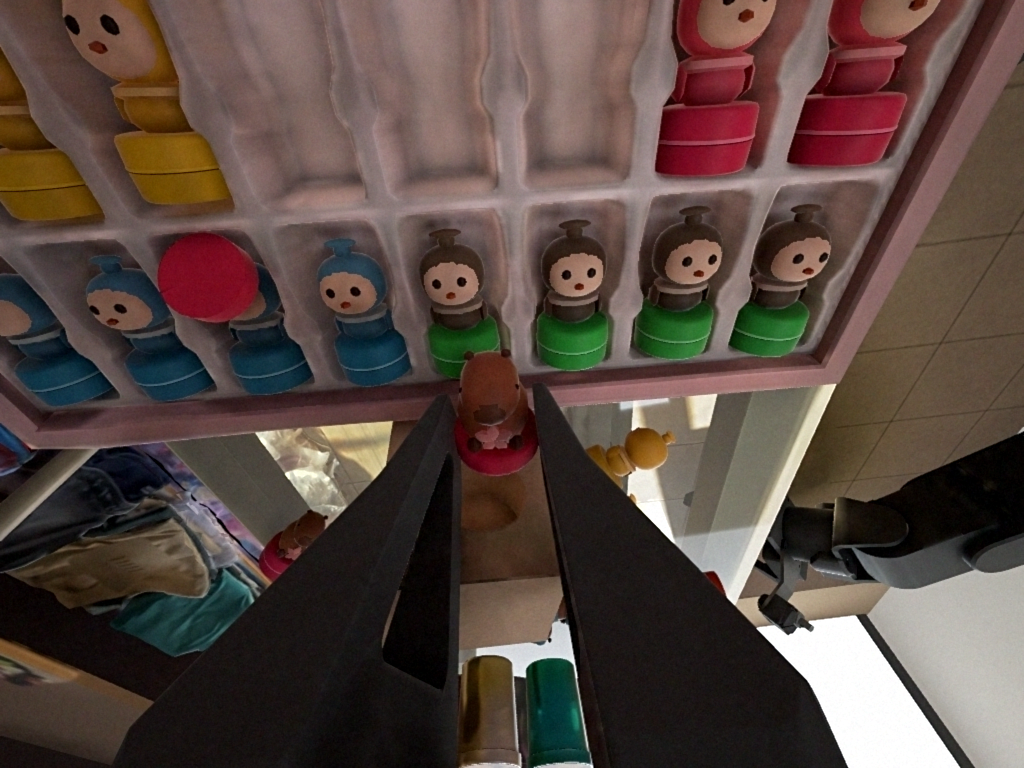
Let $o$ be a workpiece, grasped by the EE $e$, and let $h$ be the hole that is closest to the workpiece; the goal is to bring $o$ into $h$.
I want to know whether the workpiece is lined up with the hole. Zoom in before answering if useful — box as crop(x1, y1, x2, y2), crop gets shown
crop(340, 310, 620, 590)
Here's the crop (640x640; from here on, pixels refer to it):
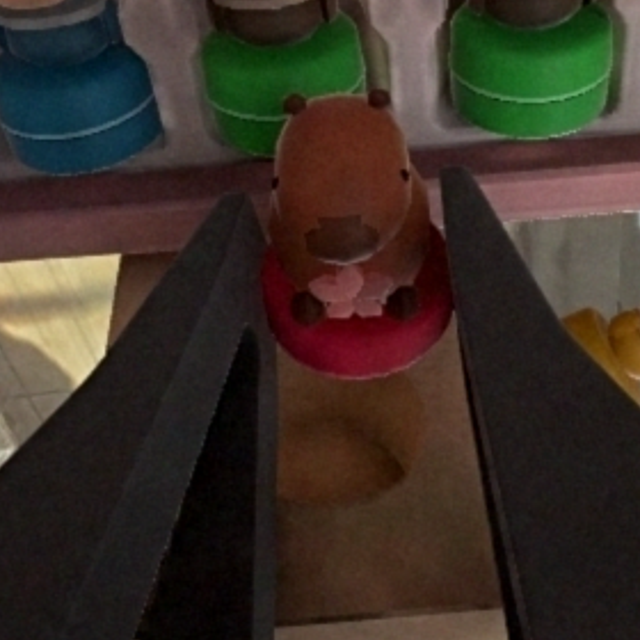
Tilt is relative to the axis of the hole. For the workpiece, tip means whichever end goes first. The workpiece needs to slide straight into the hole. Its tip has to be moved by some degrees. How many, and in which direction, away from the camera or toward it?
11 degrees, toward the camera.
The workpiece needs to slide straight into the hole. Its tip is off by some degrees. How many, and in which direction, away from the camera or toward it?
11 degrees, away from the camera.
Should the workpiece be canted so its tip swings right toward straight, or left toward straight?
Left
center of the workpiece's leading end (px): [360, 294]
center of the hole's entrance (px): [328, 416]
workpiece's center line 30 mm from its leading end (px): [336, 114]
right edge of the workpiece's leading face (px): [456, 295]
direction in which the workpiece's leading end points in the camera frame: [0.05, 0.67, 0.74]
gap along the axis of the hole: 23.0 mm
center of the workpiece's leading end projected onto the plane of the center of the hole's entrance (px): [347, 416]
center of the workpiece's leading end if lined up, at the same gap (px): [339, 294]
